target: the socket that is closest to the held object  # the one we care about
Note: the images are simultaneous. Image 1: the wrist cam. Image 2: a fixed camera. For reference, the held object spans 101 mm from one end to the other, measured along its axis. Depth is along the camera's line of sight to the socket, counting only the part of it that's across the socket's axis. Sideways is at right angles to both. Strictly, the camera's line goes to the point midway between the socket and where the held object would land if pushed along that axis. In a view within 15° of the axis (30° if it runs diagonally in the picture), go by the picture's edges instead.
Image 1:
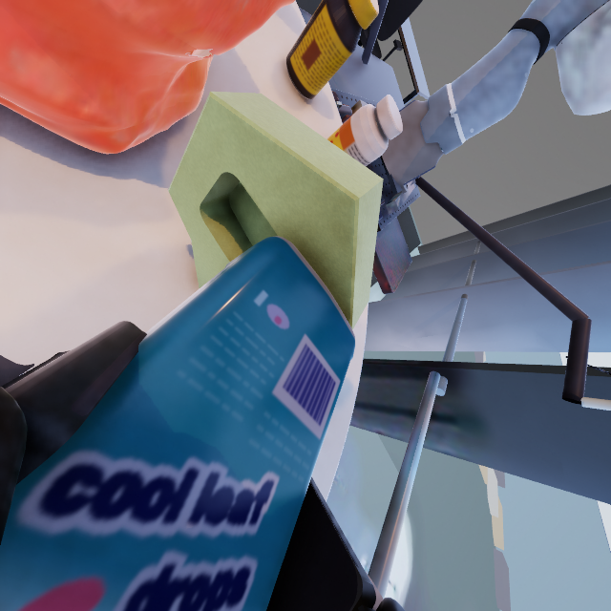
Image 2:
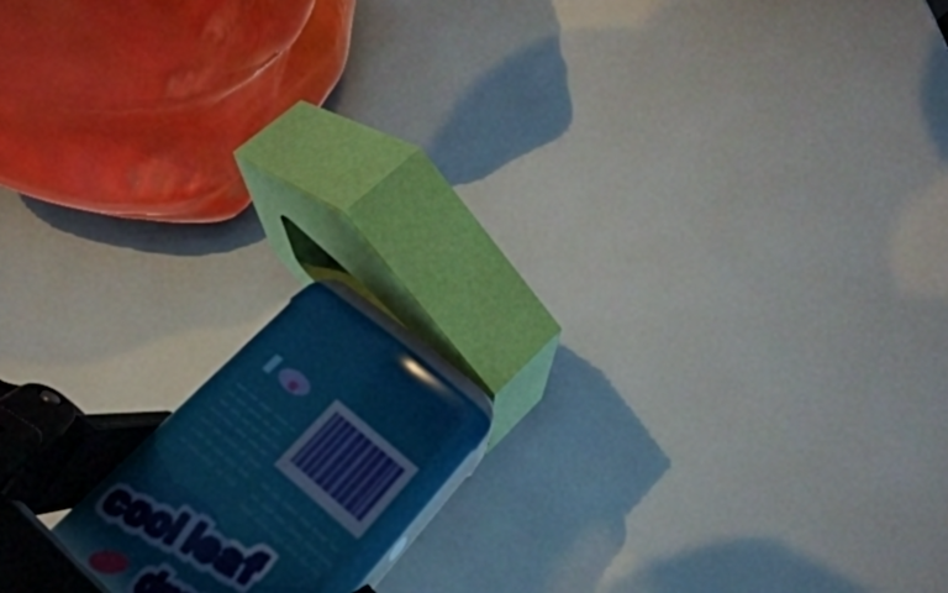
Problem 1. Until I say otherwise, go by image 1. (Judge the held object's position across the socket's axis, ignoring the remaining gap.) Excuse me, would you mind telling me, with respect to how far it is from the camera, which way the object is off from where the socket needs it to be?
Too near the camera
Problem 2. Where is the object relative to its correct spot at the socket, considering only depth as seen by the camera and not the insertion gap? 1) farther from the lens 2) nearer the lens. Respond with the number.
2
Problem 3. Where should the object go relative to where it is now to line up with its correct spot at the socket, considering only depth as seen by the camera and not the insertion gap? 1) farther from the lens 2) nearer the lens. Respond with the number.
1
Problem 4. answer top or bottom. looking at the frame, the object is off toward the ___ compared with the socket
bottom
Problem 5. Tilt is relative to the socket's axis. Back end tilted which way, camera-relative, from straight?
Toward the camera.
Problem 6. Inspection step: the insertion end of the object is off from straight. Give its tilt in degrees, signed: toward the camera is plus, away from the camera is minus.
-3°
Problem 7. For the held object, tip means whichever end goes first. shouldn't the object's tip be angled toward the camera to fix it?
yes
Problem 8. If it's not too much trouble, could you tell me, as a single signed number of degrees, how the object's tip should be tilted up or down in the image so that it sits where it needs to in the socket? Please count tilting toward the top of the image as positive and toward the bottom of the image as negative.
-6°
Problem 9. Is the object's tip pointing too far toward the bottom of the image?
No
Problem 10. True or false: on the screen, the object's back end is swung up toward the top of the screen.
False
